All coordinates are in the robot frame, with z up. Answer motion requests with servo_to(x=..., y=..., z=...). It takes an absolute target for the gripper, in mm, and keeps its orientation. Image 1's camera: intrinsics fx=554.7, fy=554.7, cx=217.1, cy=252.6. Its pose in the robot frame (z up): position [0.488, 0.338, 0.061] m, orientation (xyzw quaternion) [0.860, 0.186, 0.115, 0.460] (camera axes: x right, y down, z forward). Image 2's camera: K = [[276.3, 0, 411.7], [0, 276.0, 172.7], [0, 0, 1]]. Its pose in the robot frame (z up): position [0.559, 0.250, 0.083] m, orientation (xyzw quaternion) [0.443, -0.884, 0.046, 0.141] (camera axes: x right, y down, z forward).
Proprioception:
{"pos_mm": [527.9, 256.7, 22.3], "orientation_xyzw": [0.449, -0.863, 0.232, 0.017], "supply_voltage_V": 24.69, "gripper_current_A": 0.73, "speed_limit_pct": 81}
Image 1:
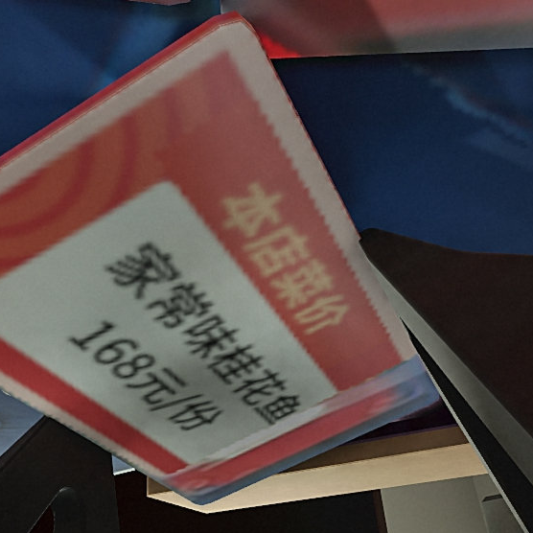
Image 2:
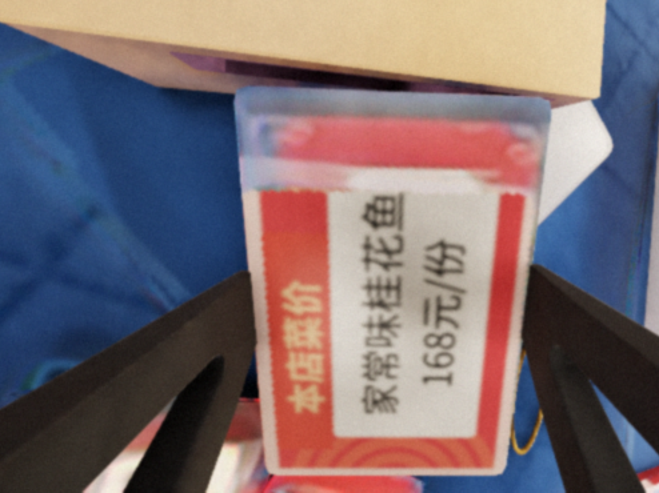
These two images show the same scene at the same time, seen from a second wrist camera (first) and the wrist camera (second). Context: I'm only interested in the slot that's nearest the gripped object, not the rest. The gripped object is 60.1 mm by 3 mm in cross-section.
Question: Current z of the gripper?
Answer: 22.3 mm

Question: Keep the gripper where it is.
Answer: servo_to(x=527.9, y=256.7, z=22.3)

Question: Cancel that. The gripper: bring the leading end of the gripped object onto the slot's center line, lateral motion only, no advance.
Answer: servo_to(x=527.5, y=256.2, z=17.2)
